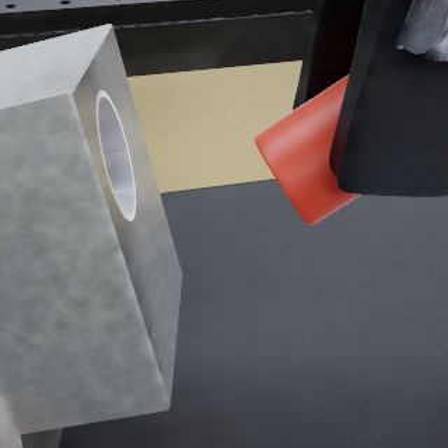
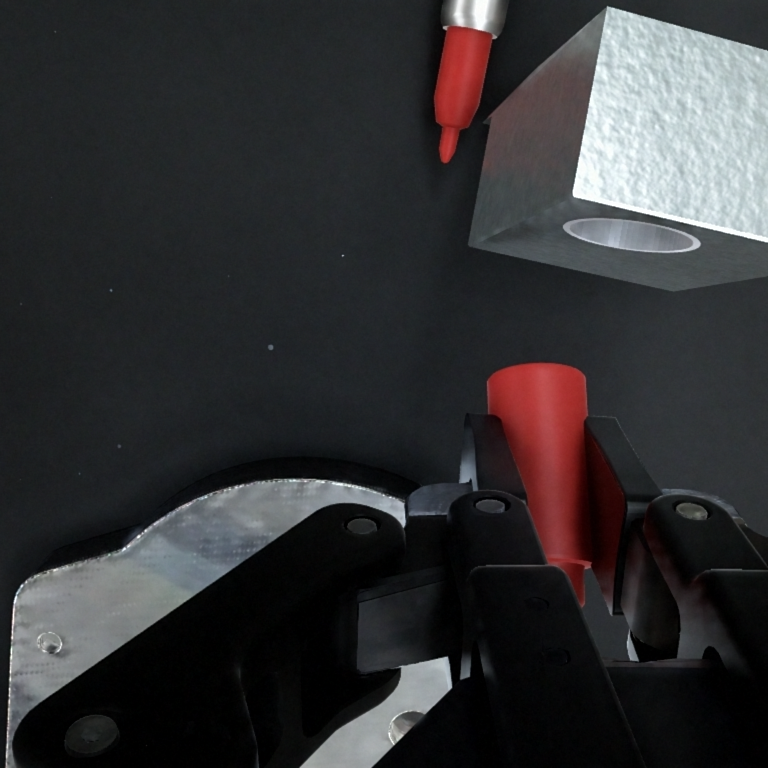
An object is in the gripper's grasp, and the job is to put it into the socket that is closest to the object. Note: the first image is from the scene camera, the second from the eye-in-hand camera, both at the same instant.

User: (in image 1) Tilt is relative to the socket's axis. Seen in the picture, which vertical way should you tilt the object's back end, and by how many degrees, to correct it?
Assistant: Down, 21.0°

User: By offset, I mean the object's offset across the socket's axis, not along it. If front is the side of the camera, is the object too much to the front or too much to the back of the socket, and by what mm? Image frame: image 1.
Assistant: Too much to the front, 7.1 mm.

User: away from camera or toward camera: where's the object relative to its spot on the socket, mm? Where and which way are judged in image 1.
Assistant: toward camera, 7.1 mm

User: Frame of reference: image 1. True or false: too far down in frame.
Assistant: True

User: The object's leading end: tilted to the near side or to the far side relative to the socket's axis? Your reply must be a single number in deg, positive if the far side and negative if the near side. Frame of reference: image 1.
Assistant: 1.7

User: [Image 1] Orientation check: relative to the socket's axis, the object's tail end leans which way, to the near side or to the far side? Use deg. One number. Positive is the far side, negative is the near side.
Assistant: -1.7
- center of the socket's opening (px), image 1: (117, 156)
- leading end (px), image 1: (281, 182)
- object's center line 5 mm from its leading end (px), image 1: (305, 166)
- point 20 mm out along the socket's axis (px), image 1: (218, 133)
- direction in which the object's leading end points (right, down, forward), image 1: [-0.82, 0.52, 0.23]
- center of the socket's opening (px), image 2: (630, 236)
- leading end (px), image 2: (535, 379)
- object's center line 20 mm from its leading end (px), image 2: (540, 478)
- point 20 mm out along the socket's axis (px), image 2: (611, 339)
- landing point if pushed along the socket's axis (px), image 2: (563, 230)
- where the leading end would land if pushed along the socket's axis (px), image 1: (122, 215)
